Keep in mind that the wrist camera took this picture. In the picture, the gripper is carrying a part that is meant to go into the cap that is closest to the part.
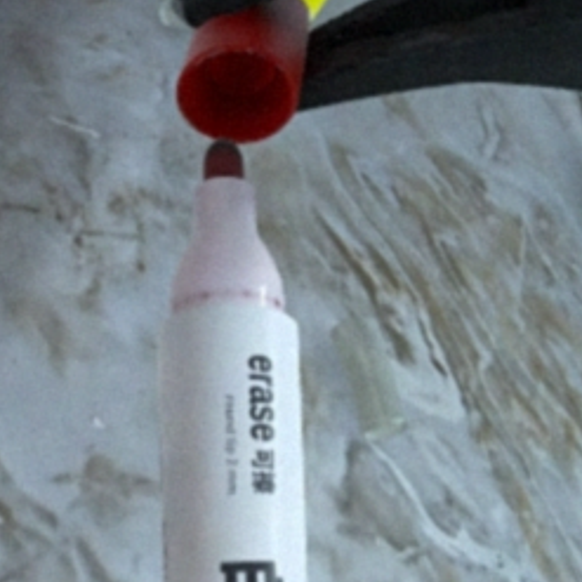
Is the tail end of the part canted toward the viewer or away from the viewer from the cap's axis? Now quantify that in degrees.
Away, 27°
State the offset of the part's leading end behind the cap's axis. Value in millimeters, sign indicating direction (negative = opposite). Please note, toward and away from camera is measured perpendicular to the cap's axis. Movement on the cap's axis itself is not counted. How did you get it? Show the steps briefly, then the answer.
Leading end at x=222, y=140, cap at x=236, y=95
Gap along the axis ≈ 9.2 mm
Pushed straight in, it lands at x=229, y=111
Its miss has a component of 16.7 px away from the viewer
Scale that way ≈ 6.39 px/mm
Offset = 16.7 / 6.39 = 2.6 mm
Final answer: 2.6
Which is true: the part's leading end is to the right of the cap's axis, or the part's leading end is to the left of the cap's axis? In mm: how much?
Left, 0.4 mm
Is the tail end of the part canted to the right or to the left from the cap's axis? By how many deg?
Right, 10°
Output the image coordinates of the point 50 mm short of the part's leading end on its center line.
x=233, y=531
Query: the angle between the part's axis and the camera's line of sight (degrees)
55°
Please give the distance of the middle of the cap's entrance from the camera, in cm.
10.6 cm
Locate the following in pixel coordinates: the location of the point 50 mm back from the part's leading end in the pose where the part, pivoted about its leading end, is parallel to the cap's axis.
x=165, y=431
